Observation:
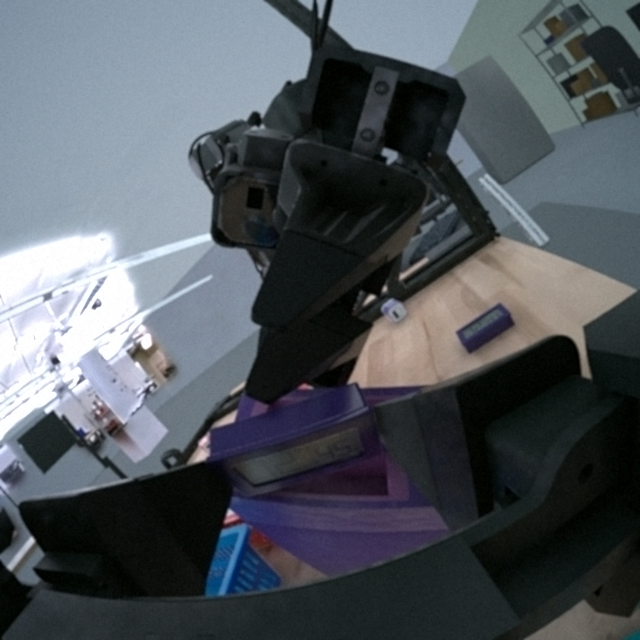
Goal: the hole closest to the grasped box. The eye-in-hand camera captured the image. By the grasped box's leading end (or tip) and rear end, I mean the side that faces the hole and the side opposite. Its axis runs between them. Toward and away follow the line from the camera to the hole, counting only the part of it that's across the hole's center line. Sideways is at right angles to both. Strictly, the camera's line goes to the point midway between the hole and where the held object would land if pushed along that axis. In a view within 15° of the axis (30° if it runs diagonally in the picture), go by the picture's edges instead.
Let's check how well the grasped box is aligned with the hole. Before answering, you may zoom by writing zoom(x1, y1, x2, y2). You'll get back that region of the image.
zoom(170, 340, 450, 620)
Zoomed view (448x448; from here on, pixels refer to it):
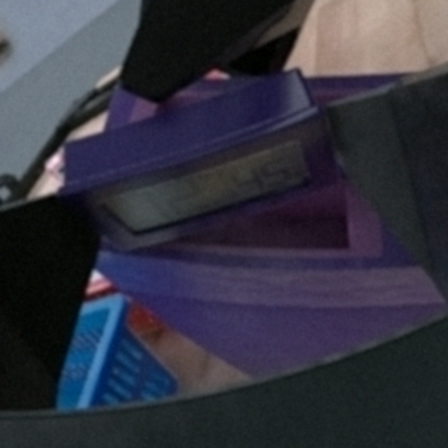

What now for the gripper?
Tilt the grasped box's rear end 4° right, pivoting on its leading end. Turn it 20° clockwise, as seen from its rear end. Shift the grasped box 3.0 mm closer to the camera. Then guide it straight in.
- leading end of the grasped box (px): (222, 197)
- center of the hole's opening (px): (234, 215)
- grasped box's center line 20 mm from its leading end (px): (198, 160)
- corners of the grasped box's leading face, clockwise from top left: (115, 202), (321, 137), (340, 184), (120, 251)
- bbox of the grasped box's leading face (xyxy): [115, 137, 340, 251]
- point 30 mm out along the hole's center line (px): (209, 159)
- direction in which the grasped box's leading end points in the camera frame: [0.24, 0.75, 0.62]
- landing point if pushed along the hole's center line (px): (227, 207)
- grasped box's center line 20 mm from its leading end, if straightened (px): (205, 158)
